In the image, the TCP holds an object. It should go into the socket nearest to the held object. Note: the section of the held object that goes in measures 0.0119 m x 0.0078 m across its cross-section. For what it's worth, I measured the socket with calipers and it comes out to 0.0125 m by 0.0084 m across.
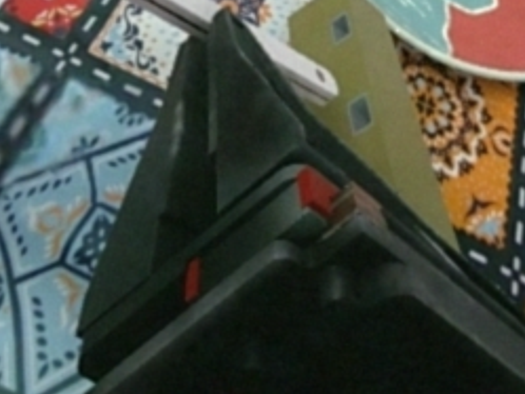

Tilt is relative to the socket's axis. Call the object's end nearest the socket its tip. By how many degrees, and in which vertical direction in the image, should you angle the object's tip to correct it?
5° down

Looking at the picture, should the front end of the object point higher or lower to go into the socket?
lower

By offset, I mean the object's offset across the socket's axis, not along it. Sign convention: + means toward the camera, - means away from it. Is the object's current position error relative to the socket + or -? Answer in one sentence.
The error is -.

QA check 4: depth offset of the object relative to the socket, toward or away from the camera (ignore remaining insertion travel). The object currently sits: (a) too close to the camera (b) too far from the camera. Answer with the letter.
b

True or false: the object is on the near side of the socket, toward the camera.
False

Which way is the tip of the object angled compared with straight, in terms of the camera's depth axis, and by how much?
Away from the camera, 8°
